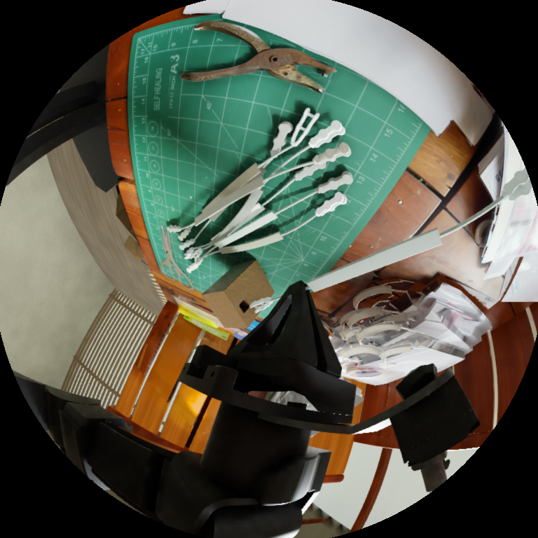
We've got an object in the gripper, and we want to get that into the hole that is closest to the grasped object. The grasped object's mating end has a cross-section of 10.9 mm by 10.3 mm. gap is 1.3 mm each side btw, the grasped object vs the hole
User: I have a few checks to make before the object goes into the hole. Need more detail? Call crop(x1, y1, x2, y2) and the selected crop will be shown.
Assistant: crop(180, 270, 280, 370)
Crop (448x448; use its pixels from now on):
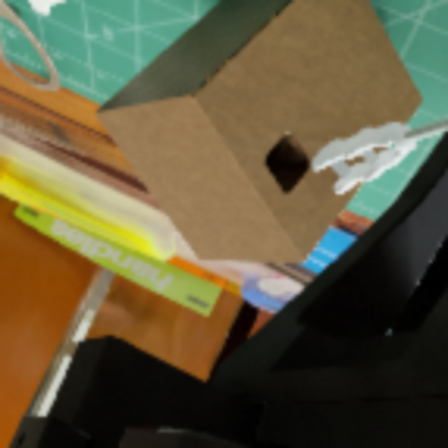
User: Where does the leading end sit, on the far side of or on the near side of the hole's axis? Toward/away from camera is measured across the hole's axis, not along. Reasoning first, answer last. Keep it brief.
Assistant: Leading end at (330, 169), hole at (288, 162)
Gap along the axis ≈ 23.9 mm
Pushed straight in, it lands at (264, 174)
Its miss has a component of 24.8 px to the near side
Scale that way ≈ 2.77 px/mm
Offset = 24.8 / 2.77 = 9.0 mm
Answer: near side
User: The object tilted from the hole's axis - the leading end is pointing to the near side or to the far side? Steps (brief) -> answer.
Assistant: Leading end at (330, 169)
30 mm back along its center line: (401, 142)
If it were straight, that would be at (429, 160)
The difference has a component of 21.7 px to the near side
At about 2.84 px/mm, that's 21.7 / 2.84 = 7.6 mm
Its tail end leans asin(7.6 / 30) = 15° that way, so its leading end points to the far side
Answer: far side
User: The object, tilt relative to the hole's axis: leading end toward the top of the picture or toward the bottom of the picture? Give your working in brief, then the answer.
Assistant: Leading end at (330, 169)
30 mm back along its center line: (401, 142)
If it were straight, that would be at (429, 160)
The difference has a component of 20.6 px toward the top of the picture
At about 4.61 px/mm, that's 20.6 / 4.61 = 4.5 mm
Its tail end leans asin(4.5 / 30) = 9° that way, so its leading end points toward the bottom of the picture
Answer: down
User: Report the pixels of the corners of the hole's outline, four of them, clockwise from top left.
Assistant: (289, 128), (312, 164), (286, 196), (262, 159)
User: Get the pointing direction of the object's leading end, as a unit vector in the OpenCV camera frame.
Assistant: [-0.56, 0.35, 0.75]
